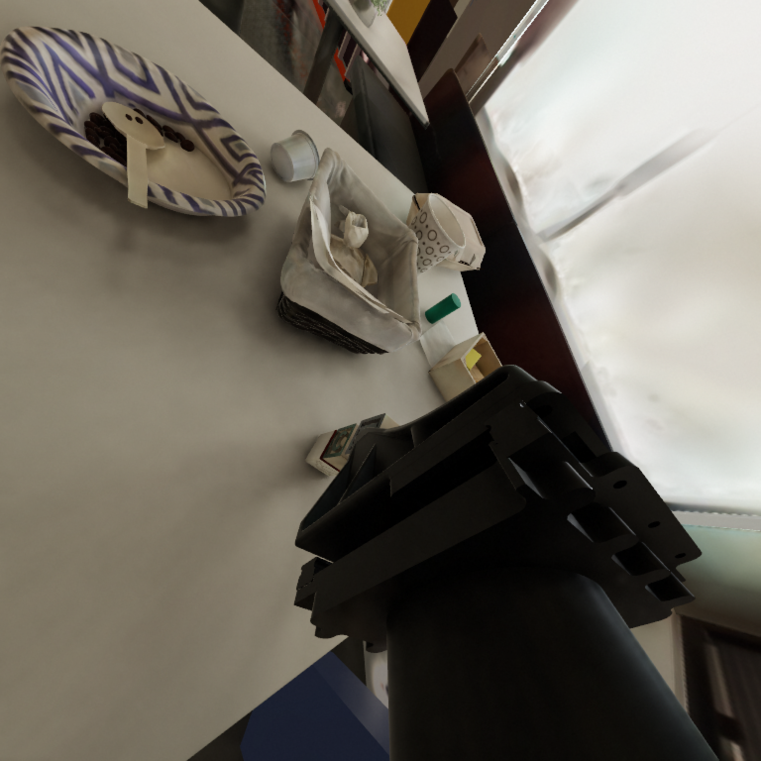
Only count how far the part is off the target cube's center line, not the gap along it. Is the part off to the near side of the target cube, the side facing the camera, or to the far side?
near
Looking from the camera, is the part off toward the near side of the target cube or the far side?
Near side
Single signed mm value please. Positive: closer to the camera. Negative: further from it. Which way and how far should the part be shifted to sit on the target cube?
-2.4
